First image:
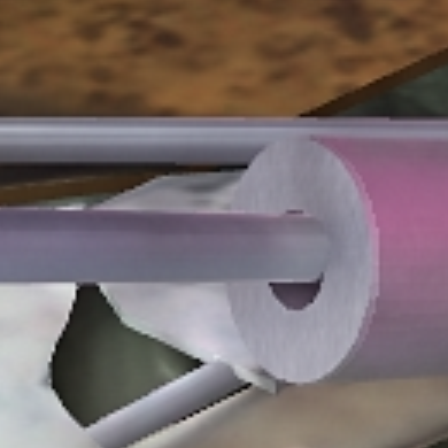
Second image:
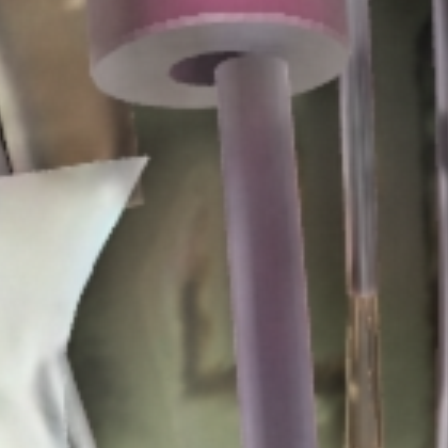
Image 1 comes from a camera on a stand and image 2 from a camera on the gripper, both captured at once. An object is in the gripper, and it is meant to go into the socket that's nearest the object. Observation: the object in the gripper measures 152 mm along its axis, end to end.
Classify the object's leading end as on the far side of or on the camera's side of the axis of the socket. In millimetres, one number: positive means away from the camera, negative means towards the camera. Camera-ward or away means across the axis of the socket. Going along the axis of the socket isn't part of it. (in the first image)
-2.8

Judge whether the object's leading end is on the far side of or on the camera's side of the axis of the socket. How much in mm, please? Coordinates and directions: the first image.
Camera's side, 2.8 mm

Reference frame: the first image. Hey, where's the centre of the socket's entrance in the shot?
x=294, y=260

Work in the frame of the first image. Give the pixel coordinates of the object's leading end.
x=309, y=248

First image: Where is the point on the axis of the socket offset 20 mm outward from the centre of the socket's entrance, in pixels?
x=52, y=265

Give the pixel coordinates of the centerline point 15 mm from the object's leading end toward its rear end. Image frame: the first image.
x=129, y=248

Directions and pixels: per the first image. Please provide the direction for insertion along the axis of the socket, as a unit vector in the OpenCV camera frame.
[0.79, -0.03, 0.61]

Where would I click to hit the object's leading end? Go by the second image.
x=251, y=67

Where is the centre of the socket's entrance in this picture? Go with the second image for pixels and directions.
x=221, y=69

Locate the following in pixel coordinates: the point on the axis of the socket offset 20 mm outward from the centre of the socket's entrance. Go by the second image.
x=243, y=345

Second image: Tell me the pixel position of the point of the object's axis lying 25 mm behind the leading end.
x=281, y=428

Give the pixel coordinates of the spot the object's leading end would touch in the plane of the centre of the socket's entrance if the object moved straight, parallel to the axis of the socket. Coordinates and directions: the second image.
x=250, y=56

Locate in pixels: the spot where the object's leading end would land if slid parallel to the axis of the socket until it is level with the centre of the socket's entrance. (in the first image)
x=318, y=248

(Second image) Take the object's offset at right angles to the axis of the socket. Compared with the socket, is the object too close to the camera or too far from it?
Too close

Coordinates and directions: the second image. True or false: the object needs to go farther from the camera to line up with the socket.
True

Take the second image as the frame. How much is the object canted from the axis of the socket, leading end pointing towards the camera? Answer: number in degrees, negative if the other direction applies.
-1

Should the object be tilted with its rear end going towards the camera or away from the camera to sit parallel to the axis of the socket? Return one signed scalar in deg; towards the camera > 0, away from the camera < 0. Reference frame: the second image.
-1
